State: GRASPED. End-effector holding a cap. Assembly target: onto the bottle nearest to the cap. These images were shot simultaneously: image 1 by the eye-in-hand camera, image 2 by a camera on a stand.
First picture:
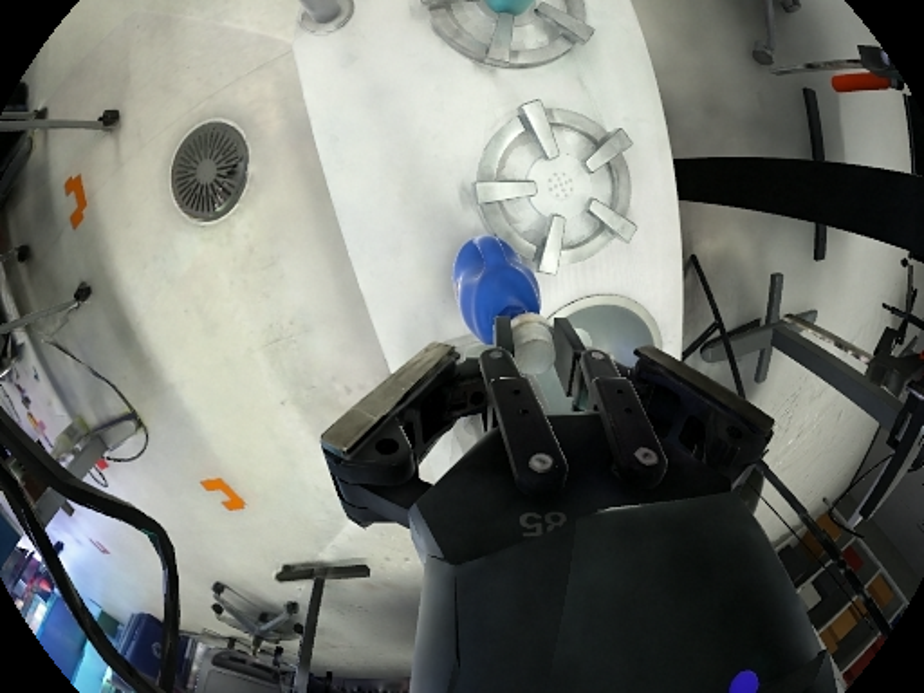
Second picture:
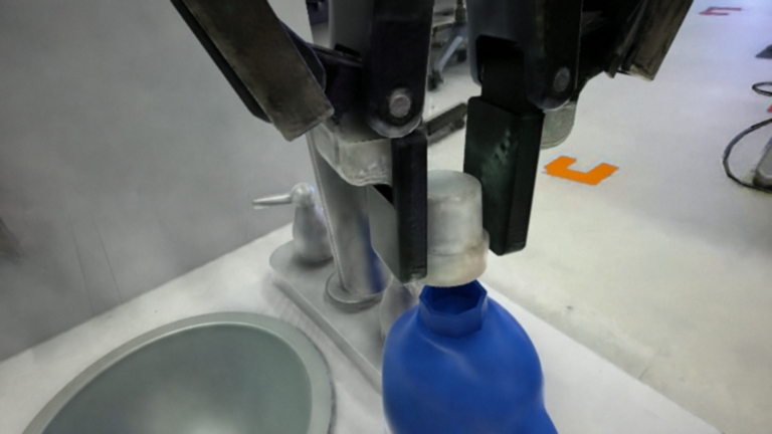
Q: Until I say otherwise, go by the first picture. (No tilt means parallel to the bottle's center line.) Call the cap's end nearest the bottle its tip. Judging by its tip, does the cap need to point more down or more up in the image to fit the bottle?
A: down
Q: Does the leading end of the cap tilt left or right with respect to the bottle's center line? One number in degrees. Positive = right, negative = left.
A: +8
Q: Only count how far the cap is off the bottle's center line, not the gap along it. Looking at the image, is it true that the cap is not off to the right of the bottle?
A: No
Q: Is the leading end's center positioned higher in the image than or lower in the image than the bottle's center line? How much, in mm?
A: Higher, 0.8 mm
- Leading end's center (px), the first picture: (528, 335)
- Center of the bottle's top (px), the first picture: (516, 326)
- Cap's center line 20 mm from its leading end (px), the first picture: (533, 354)
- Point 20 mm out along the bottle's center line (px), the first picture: (525, 341)
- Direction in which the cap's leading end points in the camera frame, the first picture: [0.05, -0.46, 0.89]
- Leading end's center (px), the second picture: (441, 261)
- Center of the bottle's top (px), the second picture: (452, 294)
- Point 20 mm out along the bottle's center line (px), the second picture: (448, 238)
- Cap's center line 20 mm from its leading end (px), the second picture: (443, 195)
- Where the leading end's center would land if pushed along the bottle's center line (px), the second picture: (444, 299)
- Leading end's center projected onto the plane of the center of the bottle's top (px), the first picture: (521, 325)
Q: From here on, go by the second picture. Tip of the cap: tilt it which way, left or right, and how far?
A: 6° to the right
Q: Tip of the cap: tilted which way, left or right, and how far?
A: 6° to the left
